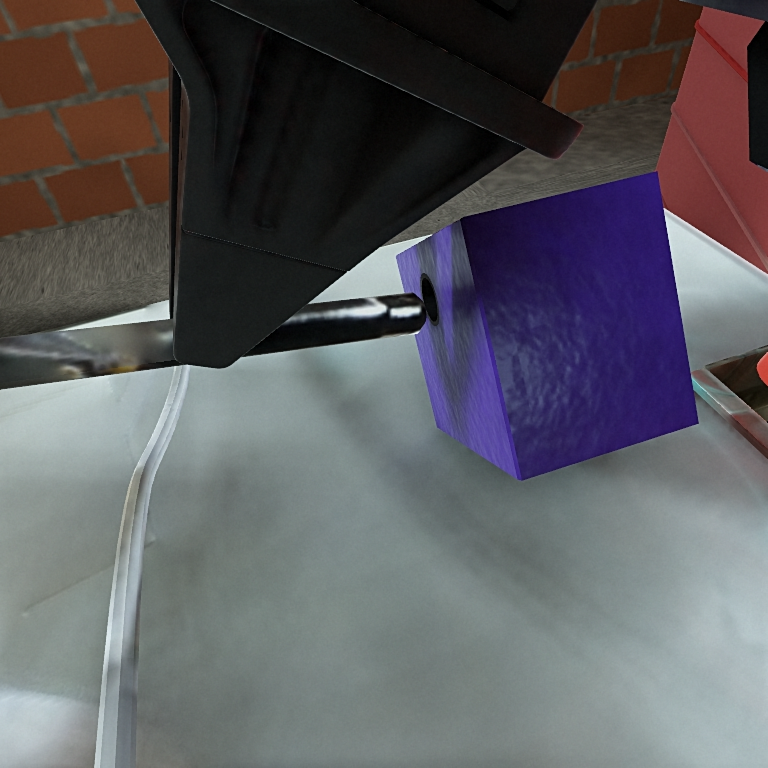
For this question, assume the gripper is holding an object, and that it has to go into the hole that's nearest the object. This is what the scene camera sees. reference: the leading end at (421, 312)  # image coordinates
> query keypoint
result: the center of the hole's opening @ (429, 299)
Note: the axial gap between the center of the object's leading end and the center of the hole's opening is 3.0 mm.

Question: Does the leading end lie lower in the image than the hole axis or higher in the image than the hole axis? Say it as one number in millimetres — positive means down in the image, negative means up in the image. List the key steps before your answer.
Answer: Leading end at (421, 312), hole at (429, 299)
Gap along the axis ≈ 3.0 mm
Pushed straight in, it lands at (433, 309)
Its miss has a component of 10.1 px down in the image
Scale that way ≈ 4.17 px/mm
Offset = 10.1 / 4.17 = 2.4 mm
Final answer: +2.4
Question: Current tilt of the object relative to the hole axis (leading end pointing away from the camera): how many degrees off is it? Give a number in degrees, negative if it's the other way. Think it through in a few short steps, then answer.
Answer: If it were straight, the object would be seen about 75° from end-on
It's seen about 68° from end-on
Its rear end leans 75 - 68 = 7° towards the camera, so its leading end points away from the camera
Final answer: +7
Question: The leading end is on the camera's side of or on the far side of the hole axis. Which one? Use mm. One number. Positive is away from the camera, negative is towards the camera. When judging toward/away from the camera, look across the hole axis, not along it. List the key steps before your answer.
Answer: Leading end at (421, 312), hole at (429, 299)
Gap along the axis ≈ 3.0 mm
Pushed straight in, it lands at (433, 309)
Its miss has a component of 1.5 px towards the camera
Scale that way ≈ 1.14 px/mm
Offset = 1.5 / 1.14 = 1.3 mm
Final answer: -1.3
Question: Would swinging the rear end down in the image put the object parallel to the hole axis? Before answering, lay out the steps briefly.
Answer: Leading end at (421, 312)
50 mm back along its center line: (204, 338)
If it were straight, that would be at (213, 367)
The difference has a component of 29.0 px up in the image
At about 4.6 px/mm, that's 29.0 / 4.6 = 6.3 mm
Its rear end leans asin(6.3 / 50) = 7° that way, so its leading end points down in the image
Final answer: Yes
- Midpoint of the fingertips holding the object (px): (202, 348)
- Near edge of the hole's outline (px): (435, 298)
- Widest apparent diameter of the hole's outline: 45 px
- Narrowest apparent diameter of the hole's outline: 12 px
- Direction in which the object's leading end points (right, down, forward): [0.94, -0.15, 0.29]
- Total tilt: 10°
